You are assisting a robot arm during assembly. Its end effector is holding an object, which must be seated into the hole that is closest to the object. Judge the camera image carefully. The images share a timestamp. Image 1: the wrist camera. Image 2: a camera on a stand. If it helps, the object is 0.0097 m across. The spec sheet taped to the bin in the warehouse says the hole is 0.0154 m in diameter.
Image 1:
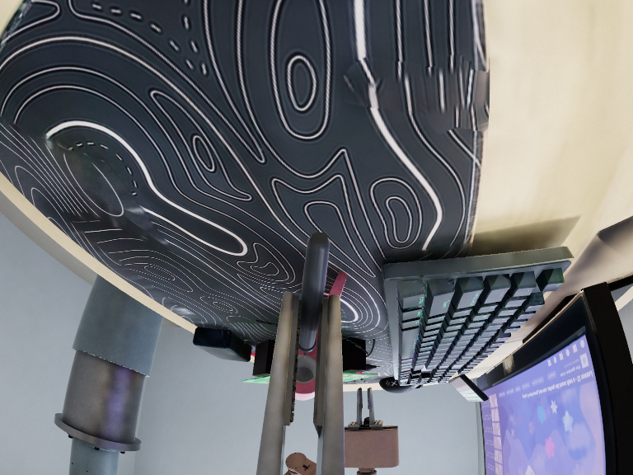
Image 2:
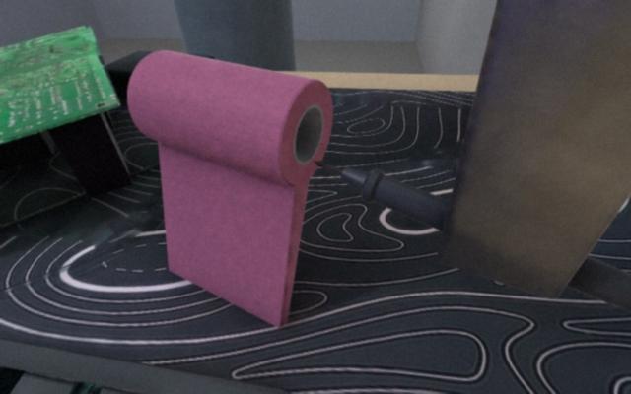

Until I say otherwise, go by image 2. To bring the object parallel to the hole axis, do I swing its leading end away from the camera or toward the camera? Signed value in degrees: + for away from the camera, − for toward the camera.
+4

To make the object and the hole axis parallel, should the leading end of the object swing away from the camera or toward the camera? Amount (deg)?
away, 4°

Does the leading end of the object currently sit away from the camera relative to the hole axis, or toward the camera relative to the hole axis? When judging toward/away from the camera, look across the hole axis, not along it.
away

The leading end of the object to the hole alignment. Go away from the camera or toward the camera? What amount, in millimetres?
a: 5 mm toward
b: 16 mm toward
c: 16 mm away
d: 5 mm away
a

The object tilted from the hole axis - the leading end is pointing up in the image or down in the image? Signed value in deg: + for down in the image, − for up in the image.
-6
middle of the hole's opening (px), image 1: [303, 368]
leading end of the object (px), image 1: [304, 355]
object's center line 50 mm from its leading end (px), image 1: [309, 316]
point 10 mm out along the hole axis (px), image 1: [303, 365]
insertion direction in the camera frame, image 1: [-0.06, 0.59, 0.80]
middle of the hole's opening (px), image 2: [309, 135]
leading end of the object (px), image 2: [313, 161]
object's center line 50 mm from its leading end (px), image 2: [485, 232]
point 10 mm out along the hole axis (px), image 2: [341, 143]
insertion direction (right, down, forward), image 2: [-0.88, -0.30, 0.38]
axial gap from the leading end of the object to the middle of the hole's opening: 1 mm
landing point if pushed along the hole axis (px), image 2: [309, 160]
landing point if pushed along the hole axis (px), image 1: [304, 355]

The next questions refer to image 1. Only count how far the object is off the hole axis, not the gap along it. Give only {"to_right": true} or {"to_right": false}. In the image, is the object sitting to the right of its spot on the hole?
{"to_right": true}
